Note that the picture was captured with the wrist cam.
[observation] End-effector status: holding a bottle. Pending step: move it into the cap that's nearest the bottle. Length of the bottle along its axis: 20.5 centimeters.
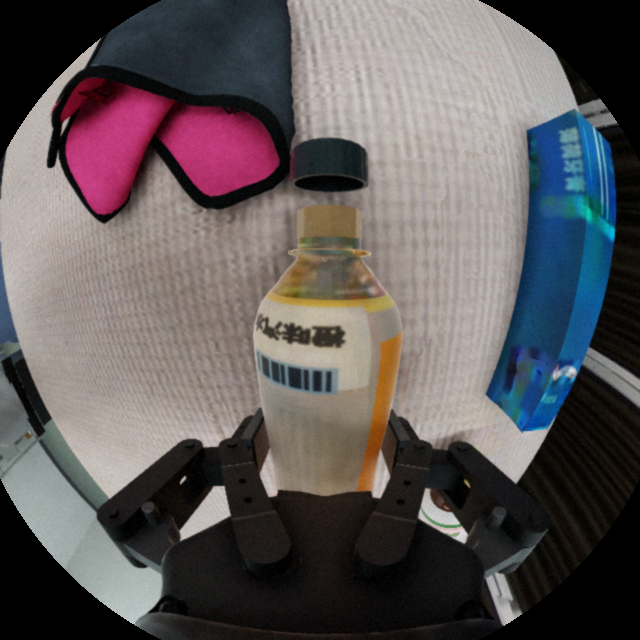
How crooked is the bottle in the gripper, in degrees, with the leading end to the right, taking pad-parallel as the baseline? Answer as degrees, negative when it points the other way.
1
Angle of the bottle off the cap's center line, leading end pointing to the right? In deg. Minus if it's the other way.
0
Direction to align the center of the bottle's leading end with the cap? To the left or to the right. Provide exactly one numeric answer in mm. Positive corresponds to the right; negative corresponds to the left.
0
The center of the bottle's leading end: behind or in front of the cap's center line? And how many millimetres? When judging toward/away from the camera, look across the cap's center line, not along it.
0 mm
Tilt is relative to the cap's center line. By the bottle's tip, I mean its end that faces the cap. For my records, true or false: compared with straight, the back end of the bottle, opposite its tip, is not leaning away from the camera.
True
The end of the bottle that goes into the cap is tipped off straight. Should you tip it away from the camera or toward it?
toward
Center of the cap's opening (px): (329, 184)
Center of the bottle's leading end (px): (329, 210)
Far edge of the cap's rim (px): (329, 191)
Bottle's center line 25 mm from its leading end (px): (329, 272)
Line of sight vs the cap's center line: 76°
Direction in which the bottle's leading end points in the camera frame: [0.01, -0.96, -0.26]
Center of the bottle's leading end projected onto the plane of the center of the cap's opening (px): (330, 184)
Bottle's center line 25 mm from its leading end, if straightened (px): (328, 271)
